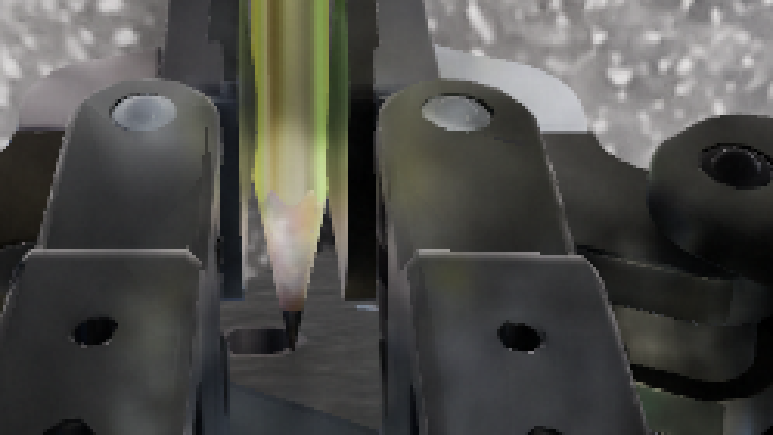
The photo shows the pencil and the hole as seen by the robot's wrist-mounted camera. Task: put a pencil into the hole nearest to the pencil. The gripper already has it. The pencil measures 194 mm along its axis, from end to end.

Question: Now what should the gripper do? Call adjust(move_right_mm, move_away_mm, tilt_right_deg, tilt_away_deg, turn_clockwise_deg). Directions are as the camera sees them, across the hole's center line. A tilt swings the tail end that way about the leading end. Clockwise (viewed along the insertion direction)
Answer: adjust(-3.6, 3.3, -3, 0, 0)
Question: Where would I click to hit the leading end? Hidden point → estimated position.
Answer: (292, 350)
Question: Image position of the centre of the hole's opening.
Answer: (257, 341)
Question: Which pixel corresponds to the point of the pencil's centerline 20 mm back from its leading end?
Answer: (291, 159)
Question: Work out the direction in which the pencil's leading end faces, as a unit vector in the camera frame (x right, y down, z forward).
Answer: [0.01, 1.00, 0.07]
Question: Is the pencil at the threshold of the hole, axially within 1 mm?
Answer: Yes
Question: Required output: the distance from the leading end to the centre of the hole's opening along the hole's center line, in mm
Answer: 0
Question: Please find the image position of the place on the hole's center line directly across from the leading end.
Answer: (257, 340)
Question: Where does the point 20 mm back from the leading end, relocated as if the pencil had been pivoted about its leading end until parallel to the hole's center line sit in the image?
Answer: (279, 159)
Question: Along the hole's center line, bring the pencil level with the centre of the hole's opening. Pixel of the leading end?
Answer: (292, 350)
